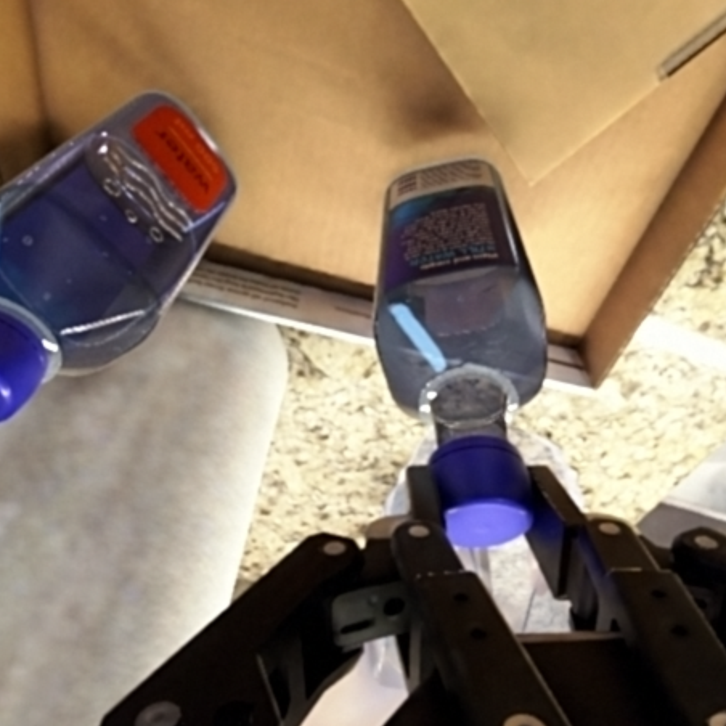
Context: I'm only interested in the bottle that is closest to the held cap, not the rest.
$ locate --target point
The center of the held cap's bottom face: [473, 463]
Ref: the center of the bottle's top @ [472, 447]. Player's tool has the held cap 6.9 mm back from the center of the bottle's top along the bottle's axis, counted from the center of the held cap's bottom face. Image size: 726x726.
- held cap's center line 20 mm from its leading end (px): [481, 521]
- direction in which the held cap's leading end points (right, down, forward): [-0.01, -0.78, 0.62]
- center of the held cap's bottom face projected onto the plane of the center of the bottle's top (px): [472, 446]

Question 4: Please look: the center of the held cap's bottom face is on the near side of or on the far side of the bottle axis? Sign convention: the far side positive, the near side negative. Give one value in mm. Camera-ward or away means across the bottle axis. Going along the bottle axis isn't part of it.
-0.1

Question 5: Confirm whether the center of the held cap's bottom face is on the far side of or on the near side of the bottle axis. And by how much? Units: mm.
near side, 0.1 mm

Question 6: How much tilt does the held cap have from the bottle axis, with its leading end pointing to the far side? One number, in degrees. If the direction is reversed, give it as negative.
-8.8

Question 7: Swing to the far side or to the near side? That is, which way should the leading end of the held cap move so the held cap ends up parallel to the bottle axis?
far side
